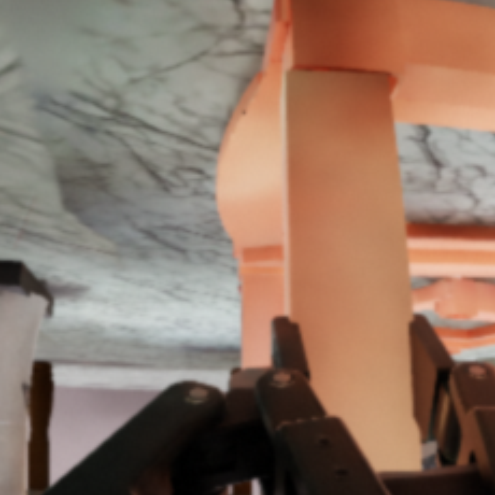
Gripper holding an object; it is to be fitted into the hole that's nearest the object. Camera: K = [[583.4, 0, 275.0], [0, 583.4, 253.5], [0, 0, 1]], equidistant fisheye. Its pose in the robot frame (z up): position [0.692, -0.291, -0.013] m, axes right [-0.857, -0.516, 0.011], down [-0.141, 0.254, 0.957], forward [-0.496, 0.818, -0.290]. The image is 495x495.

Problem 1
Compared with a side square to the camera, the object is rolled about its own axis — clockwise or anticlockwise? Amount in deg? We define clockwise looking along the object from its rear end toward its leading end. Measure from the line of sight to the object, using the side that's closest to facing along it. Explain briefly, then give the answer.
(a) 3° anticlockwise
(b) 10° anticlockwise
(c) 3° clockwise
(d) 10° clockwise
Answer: Across its leading end, its midline runs from (281, 86) to (383, 90)
Square to the camera, that would run from (282, 91) to (384, 85)
So it's rolled about 10° clockwise
Final answer: d

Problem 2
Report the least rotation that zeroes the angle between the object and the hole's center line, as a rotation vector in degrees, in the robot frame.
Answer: [-2, -1, 0]

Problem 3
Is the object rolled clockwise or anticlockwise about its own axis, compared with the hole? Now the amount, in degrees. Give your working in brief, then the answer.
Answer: Across its leading end, its midline runs from (281, 86) to (383, 90)
Matched to the hole, that would run from (282, 84) to (382, 92)
So it's rolled about 4° anticlockwise
Final answer: Anticlockwise, 4°

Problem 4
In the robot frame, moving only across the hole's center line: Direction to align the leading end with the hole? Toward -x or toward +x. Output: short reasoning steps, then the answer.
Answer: Move to the right ≈ 3.6 mm, along [-0.78, -0.63, 0.00]
Move further from the camera ≈ 1.7 mm, along [-0.63, 0.78, 0.00]
x: 3.6 × -0.78 + 1.7 × -0.63 = -3.9 mm
Final answer: -x

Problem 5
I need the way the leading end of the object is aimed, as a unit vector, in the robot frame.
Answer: [-0.02, 0.03, -1.00]

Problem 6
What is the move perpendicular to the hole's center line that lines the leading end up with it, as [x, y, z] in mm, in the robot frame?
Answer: [-3.8, -0.9, 0.0]

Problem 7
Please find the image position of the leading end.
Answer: (333, 88)

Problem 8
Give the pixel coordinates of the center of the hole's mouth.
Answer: (343, 87)

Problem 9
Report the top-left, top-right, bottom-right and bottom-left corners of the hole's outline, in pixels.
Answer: (296, 67), (401, 76), (385, 106), (287, 99)

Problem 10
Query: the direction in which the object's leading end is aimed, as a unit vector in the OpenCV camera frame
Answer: [-0.01, -0.95, 0.32]

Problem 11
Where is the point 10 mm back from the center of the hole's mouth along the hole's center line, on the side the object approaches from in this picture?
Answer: (345, 111)

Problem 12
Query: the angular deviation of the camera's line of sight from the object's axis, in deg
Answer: 55°

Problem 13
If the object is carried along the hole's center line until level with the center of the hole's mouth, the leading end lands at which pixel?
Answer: (333, 85)

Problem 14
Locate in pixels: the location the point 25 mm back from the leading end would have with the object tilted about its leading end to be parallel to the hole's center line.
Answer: (337, 151)
